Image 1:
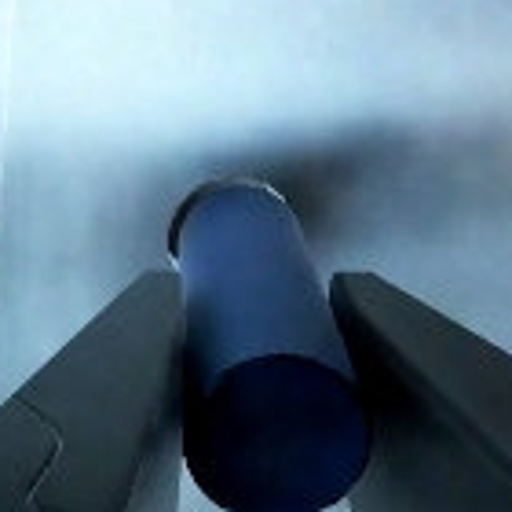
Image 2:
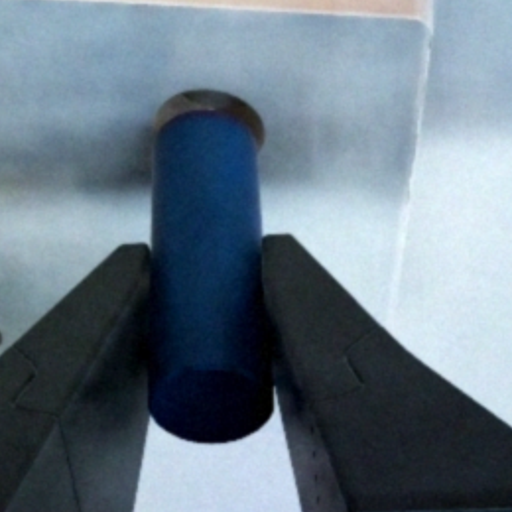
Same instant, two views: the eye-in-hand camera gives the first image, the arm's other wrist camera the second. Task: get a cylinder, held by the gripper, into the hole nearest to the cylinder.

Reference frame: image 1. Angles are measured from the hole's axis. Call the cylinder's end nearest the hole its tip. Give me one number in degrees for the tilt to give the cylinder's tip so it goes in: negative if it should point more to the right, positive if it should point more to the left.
+8°
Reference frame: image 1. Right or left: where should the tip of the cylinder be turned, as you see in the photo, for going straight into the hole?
left
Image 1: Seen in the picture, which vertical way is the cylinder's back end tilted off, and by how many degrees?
Down, 3°
